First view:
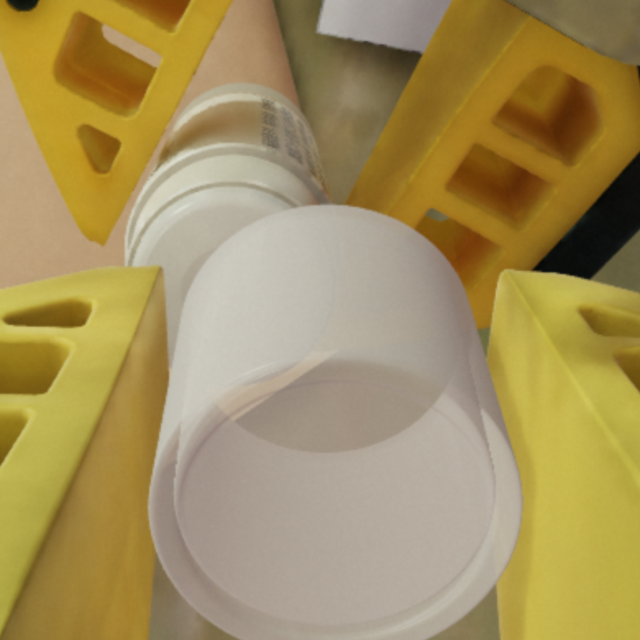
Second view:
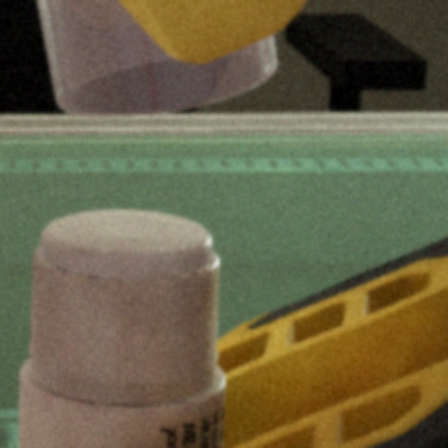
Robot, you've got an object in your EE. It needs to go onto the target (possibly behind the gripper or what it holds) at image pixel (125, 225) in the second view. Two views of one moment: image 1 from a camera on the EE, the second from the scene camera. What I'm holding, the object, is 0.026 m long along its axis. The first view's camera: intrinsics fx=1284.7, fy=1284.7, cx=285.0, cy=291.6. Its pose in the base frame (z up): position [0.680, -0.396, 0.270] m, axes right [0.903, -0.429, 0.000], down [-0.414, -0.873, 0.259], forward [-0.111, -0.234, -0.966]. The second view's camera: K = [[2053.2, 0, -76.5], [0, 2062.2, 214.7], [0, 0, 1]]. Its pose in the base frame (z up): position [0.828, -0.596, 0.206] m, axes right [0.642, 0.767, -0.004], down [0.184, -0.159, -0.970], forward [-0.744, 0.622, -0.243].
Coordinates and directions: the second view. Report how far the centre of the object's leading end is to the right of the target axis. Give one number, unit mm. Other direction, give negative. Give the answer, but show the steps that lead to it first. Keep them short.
Leading end at (166, 85), target at (125, 225)
Gap along the axis ≈ 18.6 mm
Pushed straight on, it lands at (162, 243)
Its miss has a component of 36.9 px to the right
Scale that way ≈ 8.5 px/mm
Offset = 36.9 / 8.5 = 4.3 mm
=> 4.3

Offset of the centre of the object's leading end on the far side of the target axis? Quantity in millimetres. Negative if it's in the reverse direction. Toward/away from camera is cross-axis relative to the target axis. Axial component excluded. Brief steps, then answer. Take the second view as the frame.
The second view: leading end at (166, 85), target at (125, 225)
The first view: leading end at (326, 338), target at (228, 294)
Let g be the gap along the axis, d the offset away from the second view's camera, and s the offset to the right in the second view
s ≈ 4.3 mm
In the second view it looks 16.0 mm out along the axis: 0.97 g + 0.25 d = 16.0
In the first view it looks 9.0 mm across the axis (right is positive): -0.98 d + 0.19 s = 9.0
Solving: g = 18.6 mm, d = -8.4 mm
=> -8.4

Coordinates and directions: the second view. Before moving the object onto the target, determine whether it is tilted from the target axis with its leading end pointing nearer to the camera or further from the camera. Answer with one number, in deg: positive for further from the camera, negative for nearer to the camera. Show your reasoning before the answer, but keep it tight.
If it were straight, the object would be seen about 80° from end-on
It's seen about 76° from end-on
Its tail end leans 80 - 76 = 4° nearer to the camera, so its leading end points further from the camera
=> 4

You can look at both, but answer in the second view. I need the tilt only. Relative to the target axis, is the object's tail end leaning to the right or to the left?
left
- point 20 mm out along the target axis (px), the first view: (218, 355)
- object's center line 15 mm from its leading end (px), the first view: (331, 431)
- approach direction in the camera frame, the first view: [0.00, -0.26, 0.97]
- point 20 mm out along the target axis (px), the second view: (129, 60)
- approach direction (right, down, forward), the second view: [0.00, 0.97, 0.24]
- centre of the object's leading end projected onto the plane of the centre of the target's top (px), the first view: (320, 283)

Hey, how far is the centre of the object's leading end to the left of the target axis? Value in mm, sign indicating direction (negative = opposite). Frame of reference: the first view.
-9.3

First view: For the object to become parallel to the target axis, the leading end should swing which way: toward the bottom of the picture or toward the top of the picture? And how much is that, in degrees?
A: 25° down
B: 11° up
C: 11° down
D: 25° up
C

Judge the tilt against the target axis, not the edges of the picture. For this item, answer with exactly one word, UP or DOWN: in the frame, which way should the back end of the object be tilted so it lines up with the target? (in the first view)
UP
